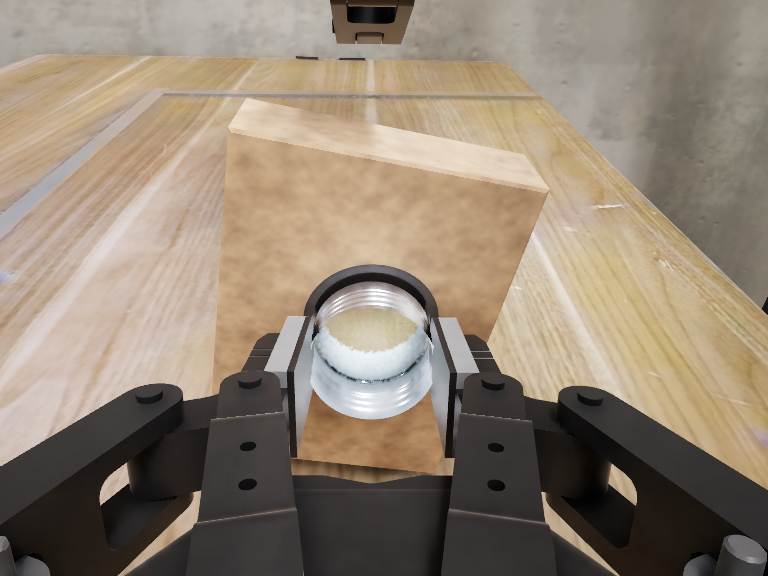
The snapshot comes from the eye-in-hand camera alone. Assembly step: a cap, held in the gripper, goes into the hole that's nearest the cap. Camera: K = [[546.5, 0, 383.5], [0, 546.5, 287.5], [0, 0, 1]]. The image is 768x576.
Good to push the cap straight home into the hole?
No. Tilt the cap's back end 9° away from the camera, pivoting on its leading end. Then push it straight in.
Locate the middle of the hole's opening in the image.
(371, 322)
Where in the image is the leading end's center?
(371, 333)
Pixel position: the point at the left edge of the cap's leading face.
(313, 335)
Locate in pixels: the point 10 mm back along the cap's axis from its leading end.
(371, 350)
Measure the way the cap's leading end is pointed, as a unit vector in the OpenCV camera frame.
[-0.02, -0.41, 0.91]
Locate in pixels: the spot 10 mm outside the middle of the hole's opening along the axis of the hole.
(372, 342)
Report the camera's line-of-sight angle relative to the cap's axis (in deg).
29
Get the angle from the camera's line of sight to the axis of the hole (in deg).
37
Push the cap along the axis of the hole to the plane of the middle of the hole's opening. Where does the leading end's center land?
(371, 322)
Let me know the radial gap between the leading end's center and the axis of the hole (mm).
0.1
